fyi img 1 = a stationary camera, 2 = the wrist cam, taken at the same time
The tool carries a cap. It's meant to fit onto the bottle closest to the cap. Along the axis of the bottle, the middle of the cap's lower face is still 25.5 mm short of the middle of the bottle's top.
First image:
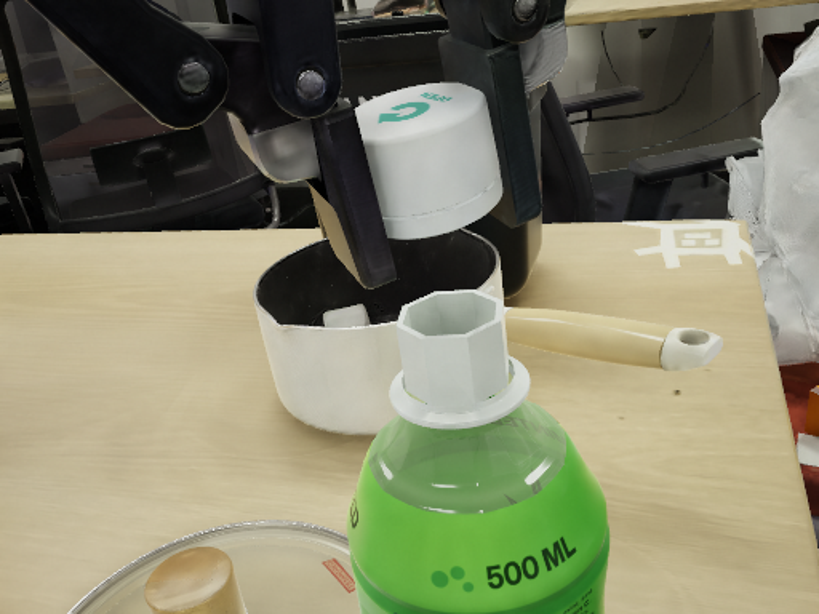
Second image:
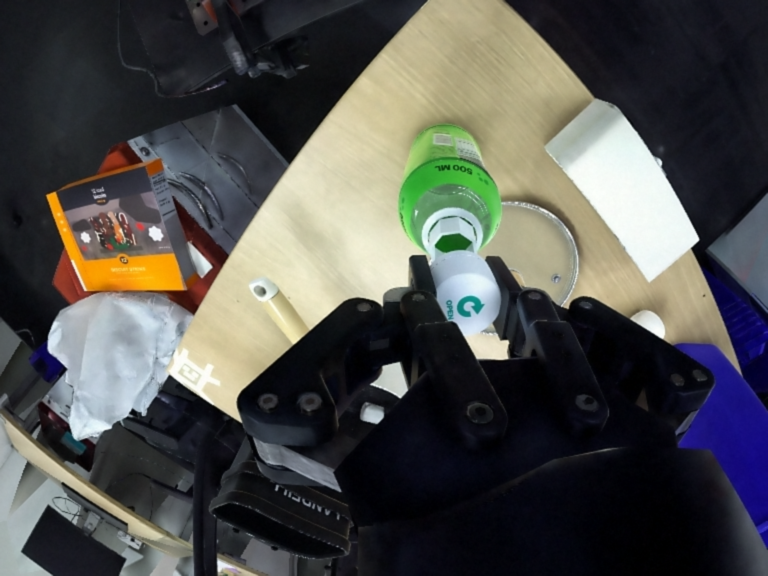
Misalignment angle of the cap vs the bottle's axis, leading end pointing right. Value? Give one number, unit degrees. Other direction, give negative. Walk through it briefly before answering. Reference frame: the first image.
Leading end at (431, 204)
20 mm back along its center line: (410, 112)
If it were straight, that would be at (419, 107)
The difference has a component of 9.8 px left
At about 5.14 px/mm, that's 9.8 / 5.14 = 1.9 mm
Its back end leans asin(1.9 / 20) = 5° that way, so its leading end points right
So: 5
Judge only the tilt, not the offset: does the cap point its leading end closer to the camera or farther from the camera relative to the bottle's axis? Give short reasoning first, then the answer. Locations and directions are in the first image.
If it were straight, the cap would be seen about 71° from end-on
It's seen about 66° from end-on
Its back end leans 71 - 66 = 5° closer to the camera, so its leading end points farther from the camera
So: Farther
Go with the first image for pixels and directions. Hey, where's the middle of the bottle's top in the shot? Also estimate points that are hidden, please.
(449, 312)
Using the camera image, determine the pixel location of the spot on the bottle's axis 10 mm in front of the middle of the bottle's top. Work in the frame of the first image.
(444, 271)
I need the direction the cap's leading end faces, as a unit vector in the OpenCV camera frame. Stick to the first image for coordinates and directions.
[0.22, 0.83, 0.52]
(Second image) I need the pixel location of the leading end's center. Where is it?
(457, 281)
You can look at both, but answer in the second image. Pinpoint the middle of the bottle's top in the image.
(453, 252)
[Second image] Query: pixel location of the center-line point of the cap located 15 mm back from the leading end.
(463, 299)
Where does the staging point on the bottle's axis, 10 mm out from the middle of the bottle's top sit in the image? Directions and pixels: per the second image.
(454, 262)
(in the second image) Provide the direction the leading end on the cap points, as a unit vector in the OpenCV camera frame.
[0.00, -0.50, 0.86]
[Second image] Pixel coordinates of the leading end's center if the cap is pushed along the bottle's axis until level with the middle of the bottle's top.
(455, 253)
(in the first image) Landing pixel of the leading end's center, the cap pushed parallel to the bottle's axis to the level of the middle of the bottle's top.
(445, 313)
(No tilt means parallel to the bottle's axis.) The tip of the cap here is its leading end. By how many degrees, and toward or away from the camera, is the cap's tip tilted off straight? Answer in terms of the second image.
2 degrees, away from the camera.
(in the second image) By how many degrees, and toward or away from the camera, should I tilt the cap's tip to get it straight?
2 degrees, toward the camera.
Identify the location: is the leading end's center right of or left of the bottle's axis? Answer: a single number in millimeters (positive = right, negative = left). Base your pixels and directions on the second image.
0.8
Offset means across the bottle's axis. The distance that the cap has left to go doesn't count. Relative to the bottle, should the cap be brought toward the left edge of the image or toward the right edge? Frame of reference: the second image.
It should be brought toward the left edge.
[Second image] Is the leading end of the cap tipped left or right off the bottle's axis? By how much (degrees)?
8 degrees left
